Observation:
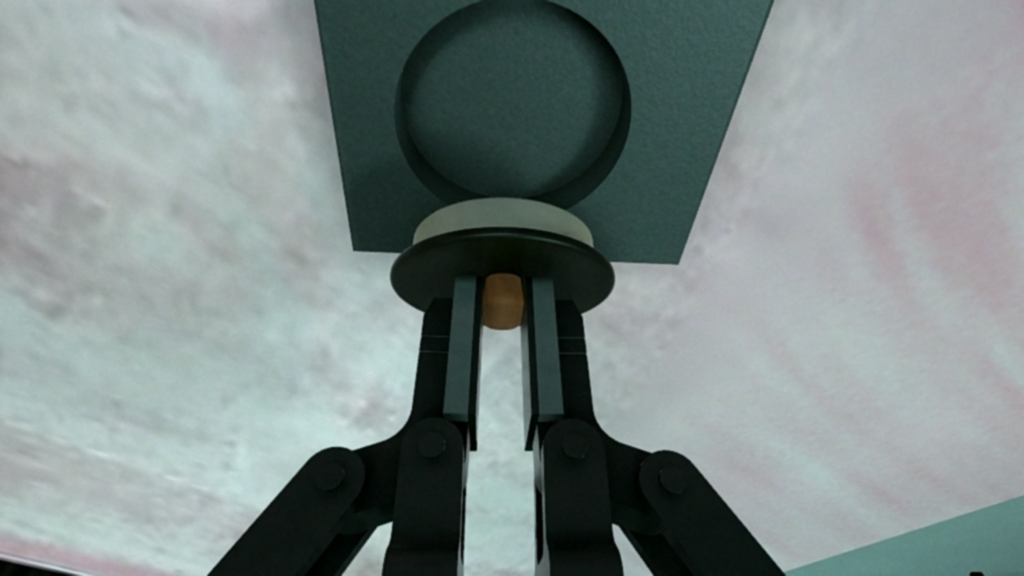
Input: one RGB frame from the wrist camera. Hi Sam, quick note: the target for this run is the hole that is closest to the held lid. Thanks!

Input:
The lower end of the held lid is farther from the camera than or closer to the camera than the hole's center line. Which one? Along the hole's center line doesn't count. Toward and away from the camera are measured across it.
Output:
Farther
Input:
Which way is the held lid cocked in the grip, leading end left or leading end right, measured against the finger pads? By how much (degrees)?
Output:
0°
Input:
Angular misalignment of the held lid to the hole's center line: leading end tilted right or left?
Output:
Right
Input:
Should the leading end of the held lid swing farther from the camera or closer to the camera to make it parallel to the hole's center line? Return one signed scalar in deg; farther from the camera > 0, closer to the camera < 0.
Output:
24
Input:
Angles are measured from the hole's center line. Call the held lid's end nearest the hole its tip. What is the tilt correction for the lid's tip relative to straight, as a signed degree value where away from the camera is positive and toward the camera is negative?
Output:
+24°
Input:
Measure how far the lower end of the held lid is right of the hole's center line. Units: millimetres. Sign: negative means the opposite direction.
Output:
-3.8
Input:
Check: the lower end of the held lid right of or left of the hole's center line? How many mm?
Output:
3.8 mm left
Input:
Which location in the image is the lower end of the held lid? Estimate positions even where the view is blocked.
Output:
(503, 245)
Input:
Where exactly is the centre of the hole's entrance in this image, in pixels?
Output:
(513, 125)
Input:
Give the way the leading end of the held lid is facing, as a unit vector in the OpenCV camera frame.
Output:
[0.00, -0.92, 0.40]
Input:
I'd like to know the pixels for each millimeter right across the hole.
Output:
3.9
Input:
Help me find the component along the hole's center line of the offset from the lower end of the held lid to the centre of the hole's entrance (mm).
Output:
13.2
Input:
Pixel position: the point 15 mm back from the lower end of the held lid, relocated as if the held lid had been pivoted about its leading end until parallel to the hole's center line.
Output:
(504, 280)
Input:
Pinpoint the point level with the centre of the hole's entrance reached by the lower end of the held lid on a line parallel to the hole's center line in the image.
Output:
(502, 217)
